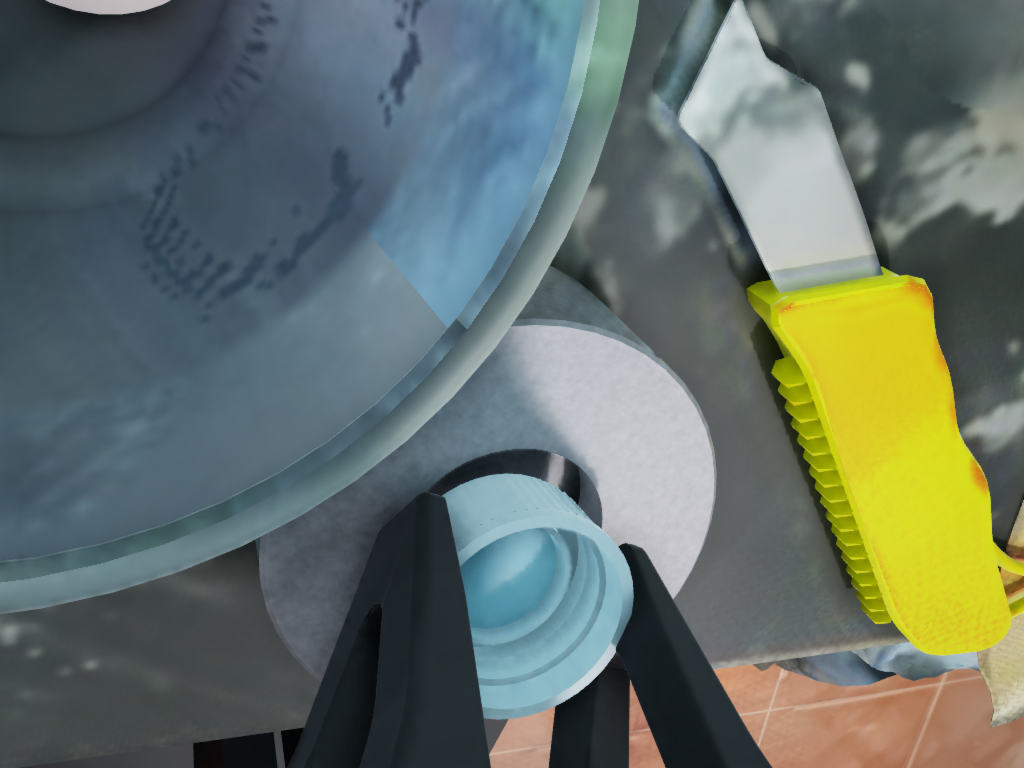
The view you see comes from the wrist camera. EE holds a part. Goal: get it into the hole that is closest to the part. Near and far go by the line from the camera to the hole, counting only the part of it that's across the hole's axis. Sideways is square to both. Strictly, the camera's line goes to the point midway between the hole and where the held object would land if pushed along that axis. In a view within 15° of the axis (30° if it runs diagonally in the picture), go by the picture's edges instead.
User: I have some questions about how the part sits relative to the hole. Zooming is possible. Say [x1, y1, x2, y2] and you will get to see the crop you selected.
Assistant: [290, 308, 750, 768]
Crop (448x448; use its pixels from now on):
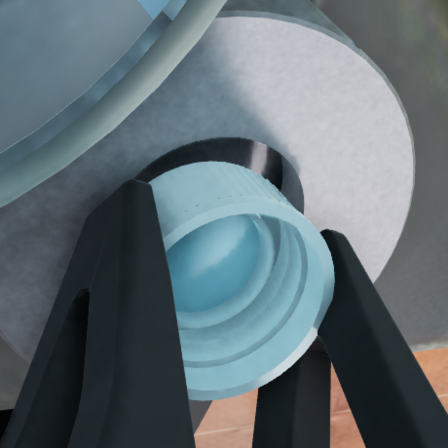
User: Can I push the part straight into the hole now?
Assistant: Not yet. Tilt the part's rear end 5° left and 6° away from the camera, pivoting on its leading end. Move the part 3.3 mm right. Then slide it straight in.
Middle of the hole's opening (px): [208, 226]
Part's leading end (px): [195, 248]
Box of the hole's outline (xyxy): [107, 137, 304, 307]
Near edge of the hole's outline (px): [172, 149]
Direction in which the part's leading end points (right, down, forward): [-0.34, -0.32, 0.88]
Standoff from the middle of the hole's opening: 3.2 mm
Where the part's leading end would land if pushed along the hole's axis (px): [190, 235]
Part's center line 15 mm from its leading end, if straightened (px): [225, 312]
